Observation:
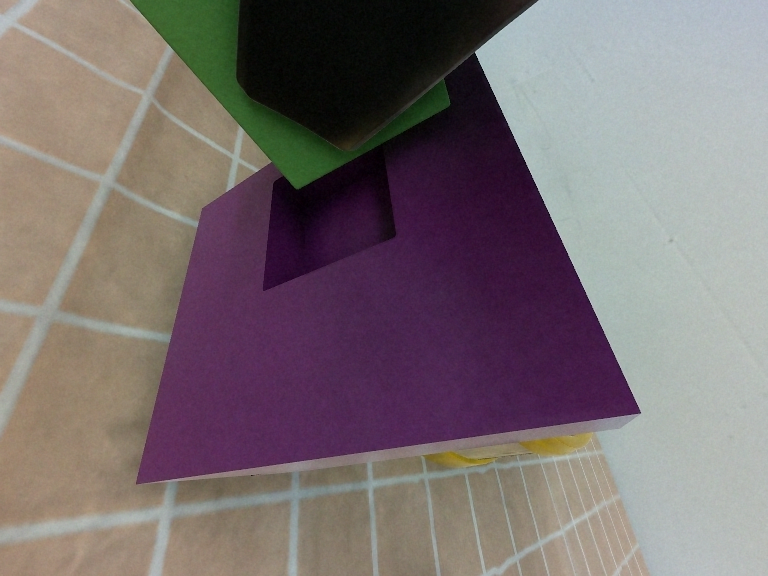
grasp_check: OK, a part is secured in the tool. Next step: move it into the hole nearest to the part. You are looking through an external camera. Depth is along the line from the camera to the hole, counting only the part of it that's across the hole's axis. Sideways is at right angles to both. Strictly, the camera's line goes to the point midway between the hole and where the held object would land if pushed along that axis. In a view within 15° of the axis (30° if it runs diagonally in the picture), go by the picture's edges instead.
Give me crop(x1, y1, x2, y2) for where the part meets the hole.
crop(210, 0, 650, 440)
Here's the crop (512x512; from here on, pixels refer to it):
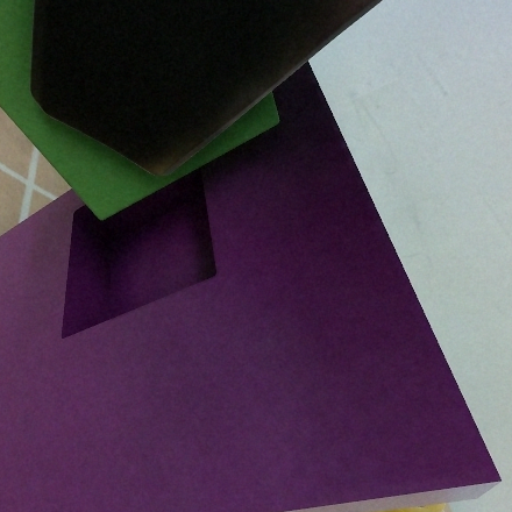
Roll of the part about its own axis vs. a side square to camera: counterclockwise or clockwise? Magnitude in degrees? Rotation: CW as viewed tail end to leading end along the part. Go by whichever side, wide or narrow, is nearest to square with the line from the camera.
4.7° clockwise
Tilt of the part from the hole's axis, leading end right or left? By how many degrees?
7.6° left
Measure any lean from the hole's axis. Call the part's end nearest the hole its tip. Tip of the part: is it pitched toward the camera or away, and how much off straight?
Toward, 2.1°
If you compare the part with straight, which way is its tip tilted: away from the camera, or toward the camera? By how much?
Toward the camera, 2.1 degrees
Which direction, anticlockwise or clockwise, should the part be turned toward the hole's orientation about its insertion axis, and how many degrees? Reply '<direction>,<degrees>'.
clockwise,9.0
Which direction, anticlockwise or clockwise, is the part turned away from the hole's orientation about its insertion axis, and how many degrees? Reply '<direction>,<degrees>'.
anticlockwise,9.0
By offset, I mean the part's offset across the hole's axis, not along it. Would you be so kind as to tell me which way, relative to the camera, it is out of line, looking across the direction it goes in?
Away from the camera
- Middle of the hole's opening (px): (130, 236)
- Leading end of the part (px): (170, 130)
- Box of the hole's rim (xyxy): [60, 134, 216, 343]
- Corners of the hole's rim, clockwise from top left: (73, 211), (196, 134), (216, 274), (60, 343)
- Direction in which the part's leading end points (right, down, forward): [0.42, 0.49, 0.77]
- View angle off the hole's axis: 56.8°
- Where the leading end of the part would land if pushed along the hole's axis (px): (187, 155)
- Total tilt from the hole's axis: 7.9°
